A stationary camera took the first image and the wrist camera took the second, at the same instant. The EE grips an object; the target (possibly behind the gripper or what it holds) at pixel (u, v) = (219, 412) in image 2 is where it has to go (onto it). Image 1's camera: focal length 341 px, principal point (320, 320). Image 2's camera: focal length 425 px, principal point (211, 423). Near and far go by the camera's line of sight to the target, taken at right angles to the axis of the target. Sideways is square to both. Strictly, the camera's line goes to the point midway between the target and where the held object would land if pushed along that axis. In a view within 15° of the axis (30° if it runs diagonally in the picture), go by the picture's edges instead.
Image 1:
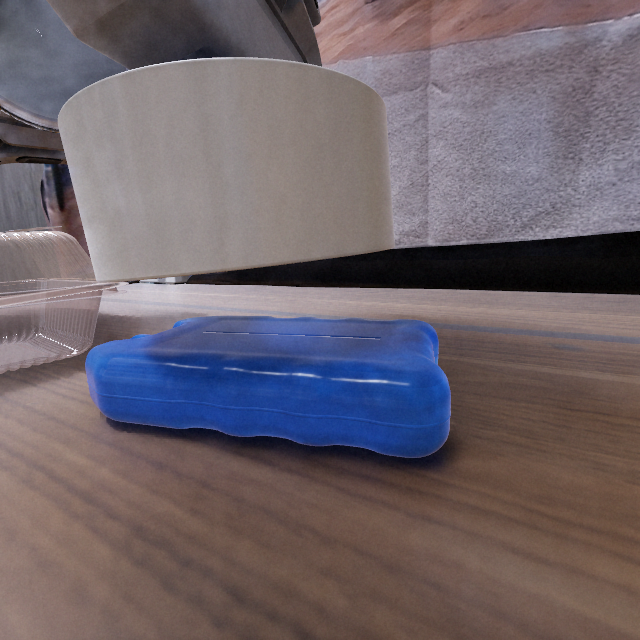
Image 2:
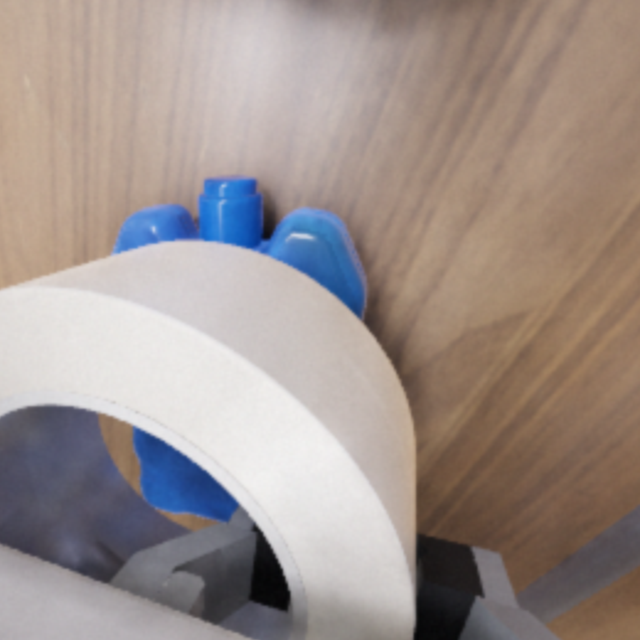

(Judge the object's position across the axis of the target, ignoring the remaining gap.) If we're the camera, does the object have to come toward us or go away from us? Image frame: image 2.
away from us
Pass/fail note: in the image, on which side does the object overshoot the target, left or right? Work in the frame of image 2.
Right
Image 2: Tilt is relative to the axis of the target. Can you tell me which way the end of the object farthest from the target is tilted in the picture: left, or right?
Left
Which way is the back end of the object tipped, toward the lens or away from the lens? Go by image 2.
Toward the lens
